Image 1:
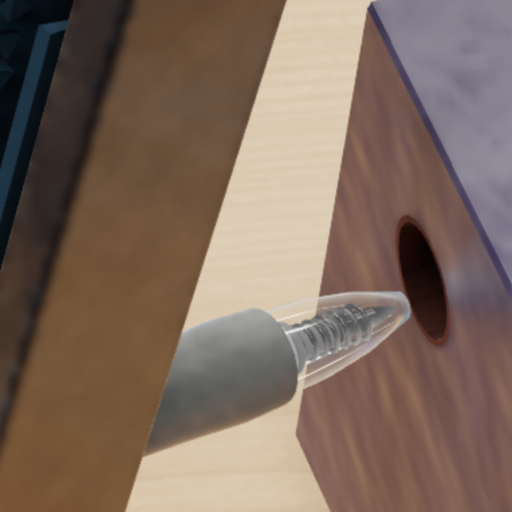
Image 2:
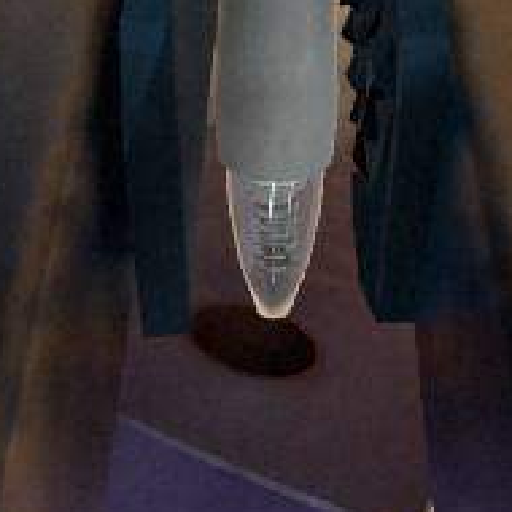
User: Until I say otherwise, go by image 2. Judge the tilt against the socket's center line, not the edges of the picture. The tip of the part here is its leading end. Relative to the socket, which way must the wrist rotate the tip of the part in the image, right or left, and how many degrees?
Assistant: Left, 13.4 degrees
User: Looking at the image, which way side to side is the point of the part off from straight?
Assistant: Right
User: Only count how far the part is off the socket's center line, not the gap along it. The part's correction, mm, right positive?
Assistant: -1 mm
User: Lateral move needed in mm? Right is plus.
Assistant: -1 mm
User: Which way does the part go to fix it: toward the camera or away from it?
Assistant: Toward the camera, 4 mm.
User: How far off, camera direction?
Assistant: 4 mm too far from the camera.
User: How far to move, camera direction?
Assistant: 4 mm toward the camera.
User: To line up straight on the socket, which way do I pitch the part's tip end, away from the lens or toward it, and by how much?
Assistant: Toward the lens, 8.1°
